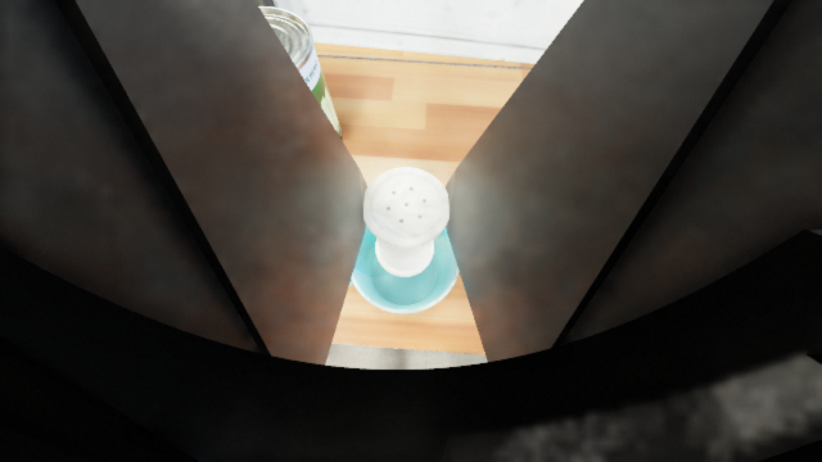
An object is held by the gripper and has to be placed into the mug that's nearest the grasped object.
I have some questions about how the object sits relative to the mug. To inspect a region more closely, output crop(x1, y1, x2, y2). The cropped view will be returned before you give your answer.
crop(270, 140, 480, 350)
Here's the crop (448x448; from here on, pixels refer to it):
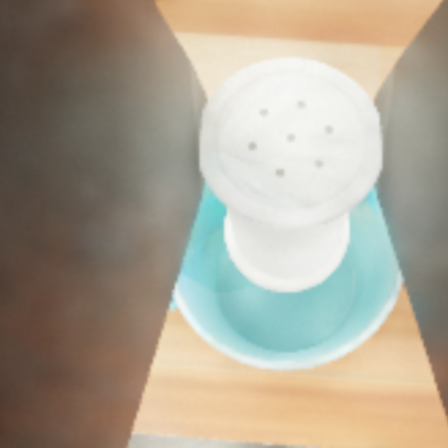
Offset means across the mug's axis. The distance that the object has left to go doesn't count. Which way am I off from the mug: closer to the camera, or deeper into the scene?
Deeper into the scene.
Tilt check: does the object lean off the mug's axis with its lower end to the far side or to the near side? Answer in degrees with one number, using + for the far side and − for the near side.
1
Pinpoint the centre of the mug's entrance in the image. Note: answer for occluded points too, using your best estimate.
(286, 243)
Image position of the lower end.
(287, 232)
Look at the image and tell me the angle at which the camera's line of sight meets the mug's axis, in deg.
17°
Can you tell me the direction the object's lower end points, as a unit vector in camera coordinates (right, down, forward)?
[-0.03, 0.36, 0.93]
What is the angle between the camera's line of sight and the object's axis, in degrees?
17°
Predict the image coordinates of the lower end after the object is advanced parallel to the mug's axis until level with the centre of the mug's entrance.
(287, 234)
